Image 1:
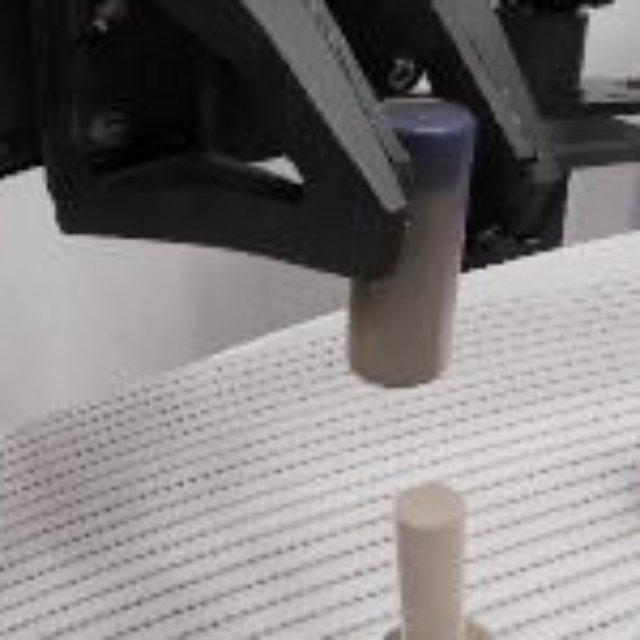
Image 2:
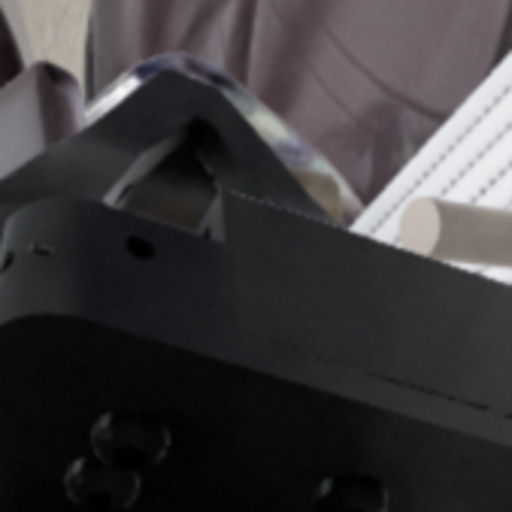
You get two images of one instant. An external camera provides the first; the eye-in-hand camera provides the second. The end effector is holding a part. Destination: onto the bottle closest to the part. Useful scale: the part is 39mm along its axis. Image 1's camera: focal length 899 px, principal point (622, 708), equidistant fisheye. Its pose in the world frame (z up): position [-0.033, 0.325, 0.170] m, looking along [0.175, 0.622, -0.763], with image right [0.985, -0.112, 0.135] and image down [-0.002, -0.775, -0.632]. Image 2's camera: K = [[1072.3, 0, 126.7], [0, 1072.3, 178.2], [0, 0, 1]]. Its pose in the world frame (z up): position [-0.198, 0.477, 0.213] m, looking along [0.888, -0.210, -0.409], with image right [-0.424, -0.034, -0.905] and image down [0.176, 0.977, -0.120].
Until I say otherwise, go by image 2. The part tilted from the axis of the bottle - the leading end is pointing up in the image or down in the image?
Down
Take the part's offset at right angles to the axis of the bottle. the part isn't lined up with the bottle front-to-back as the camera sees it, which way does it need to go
back, away from the camera
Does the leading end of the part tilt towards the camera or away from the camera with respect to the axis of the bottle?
Towards
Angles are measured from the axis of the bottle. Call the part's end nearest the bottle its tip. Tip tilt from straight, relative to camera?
5° toward the camera.
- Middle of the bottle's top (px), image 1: (429, 504)
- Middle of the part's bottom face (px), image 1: (398, 361)
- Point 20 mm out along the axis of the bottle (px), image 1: (429, 399)
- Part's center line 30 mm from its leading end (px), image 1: (413, 172)
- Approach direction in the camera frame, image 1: [-0.13, 0.63, 0.76]
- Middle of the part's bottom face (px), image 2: (320, 217)
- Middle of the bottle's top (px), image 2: (418, 227)
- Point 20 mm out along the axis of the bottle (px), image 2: (331, 216)
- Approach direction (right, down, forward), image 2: [0.90, 0.12, 0.41]
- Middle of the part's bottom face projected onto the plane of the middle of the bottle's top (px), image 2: (435, 231)
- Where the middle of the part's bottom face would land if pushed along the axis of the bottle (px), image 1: (401, 499)
